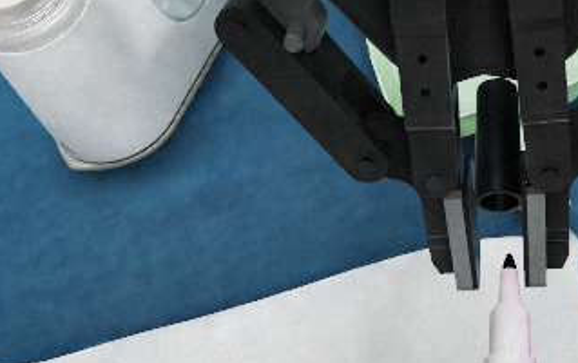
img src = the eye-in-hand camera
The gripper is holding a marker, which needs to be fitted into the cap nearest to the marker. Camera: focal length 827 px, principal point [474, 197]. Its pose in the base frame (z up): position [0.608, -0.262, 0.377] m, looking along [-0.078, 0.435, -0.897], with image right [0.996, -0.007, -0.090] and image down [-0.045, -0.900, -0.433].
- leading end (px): [509, 254]
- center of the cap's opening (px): [499, 202]
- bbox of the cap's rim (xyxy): [479, 193, 518, 211]
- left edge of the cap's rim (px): [479, 203]
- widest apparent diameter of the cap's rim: 39 px
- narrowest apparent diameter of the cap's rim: 18 px
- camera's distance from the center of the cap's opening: 26.2 cm
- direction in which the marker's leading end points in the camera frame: [0.02, -0.84, 0.54]
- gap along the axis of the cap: 19.0 mm
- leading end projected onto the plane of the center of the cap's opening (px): [507, 198]

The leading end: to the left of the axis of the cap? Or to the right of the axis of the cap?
right

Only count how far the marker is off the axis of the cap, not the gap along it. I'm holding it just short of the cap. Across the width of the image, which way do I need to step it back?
To the left.

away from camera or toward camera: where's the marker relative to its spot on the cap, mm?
toward camera, 2.7 mm

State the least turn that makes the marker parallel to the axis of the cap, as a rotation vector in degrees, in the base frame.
[6, 0, 1]

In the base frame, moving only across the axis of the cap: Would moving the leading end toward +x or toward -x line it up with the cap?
-x

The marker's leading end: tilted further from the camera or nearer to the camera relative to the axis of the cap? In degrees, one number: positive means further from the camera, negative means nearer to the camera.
+6

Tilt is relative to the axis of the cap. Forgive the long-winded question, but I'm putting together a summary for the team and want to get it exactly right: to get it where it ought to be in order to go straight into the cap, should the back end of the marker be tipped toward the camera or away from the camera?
Away

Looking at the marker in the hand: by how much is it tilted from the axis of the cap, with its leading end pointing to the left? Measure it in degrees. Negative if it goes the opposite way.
-1

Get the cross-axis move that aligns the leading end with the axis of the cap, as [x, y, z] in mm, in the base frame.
[-2.8, -0.1, -2.6]

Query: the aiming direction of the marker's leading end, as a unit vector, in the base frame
[0.01, 0.99, -0.12]
